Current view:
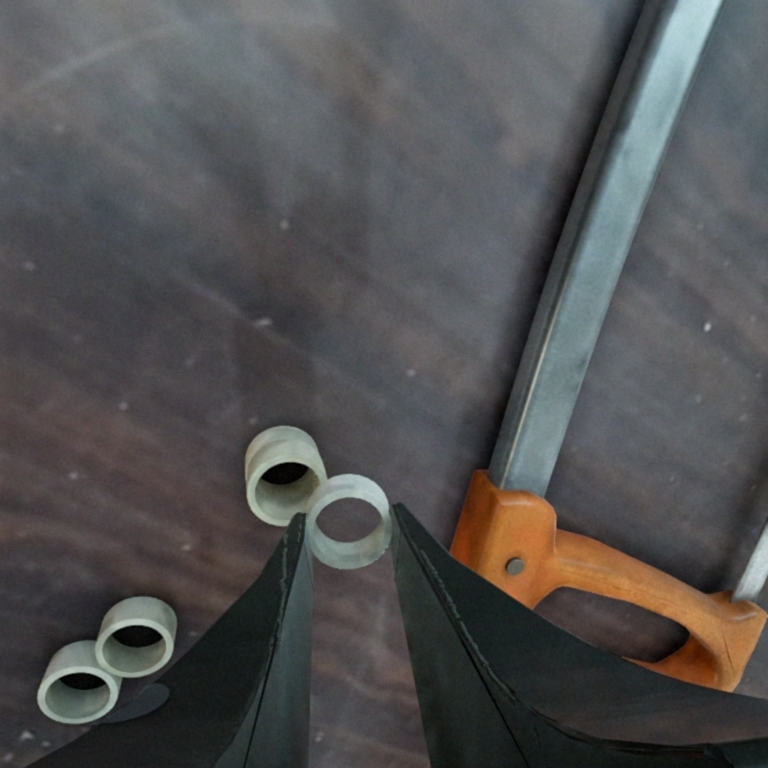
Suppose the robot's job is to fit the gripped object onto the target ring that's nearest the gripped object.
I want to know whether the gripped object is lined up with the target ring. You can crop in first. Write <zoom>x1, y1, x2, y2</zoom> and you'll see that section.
<zoom>180, 340, 500, 660</zoom>
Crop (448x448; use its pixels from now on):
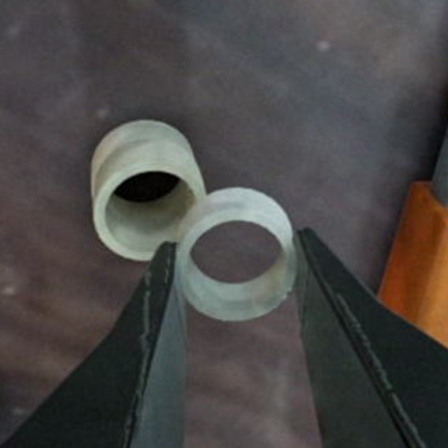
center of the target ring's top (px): (151, 211)
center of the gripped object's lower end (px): (235, 241)
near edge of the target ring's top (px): (138, 162)
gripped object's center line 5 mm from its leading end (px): (236, 254)
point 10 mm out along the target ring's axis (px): (156, 240)
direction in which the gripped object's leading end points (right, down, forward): [-0.10, -0.23, 0.97]

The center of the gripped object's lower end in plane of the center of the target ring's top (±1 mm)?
no
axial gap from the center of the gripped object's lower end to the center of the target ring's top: 7.3 mm
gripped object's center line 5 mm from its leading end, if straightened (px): (240, 256)
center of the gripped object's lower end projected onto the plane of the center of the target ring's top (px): (228, 221)
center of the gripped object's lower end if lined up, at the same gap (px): (155, 232)

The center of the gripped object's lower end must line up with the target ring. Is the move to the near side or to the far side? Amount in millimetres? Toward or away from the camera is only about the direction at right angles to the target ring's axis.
near side, 6.4 mm

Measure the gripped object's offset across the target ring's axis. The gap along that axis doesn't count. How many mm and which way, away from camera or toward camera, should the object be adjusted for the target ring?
6.4 mm toward the camera.

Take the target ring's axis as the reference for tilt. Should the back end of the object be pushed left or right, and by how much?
Right, 7°

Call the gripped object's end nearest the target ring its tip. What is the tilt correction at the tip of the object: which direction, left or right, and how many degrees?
Left, 7°

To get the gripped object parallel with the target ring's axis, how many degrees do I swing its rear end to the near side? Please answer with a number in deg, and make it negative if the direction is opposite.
-7

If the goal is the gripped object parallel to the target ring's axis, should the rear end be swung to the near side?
no
